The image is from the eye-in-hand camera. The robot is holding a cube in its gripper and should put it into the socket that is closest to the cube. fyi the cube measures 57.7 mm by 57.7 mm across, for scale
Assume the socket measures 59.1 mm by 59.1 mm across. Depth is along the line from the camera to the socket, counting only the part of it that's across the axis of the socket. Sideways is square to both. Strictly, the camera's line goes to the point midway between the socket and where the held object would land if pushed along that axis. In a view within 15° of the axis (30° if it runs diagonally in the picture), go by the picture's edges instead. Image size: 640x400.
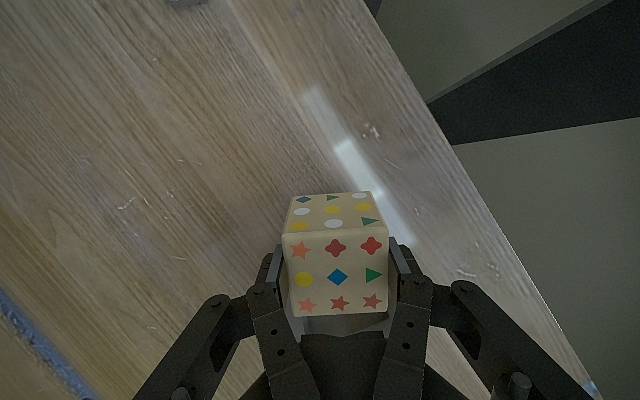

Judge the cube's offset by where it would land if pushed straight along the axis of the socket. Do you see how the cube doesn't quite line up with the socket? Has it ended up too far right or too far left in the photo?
It's ended up too far right.
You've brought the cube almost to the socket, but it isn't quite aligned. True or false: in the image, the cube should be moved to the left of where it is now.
True
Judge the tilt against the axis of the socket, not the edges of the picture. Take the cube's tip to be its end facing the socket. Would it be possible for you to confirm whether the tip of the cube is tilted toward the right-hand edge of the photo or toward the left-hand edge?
It is tilted toward the left-hand edge.
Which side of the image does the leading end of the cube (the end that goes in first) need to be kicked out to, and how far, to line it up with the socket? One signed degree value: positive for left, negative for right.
-20°
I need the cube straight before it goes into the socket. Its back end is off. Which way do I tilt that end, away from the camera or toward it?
Toward the camera.
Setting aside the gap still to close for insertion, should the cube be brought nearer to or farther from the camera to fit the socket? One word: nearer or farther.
farther
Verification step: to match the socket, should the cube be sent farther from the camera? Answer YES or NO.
YES
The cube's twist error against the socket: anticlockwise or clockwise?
The twist error is clockwise.
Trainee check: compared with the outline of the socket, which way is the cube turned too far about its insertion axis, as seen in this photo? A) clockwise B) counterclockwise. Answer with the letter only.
A
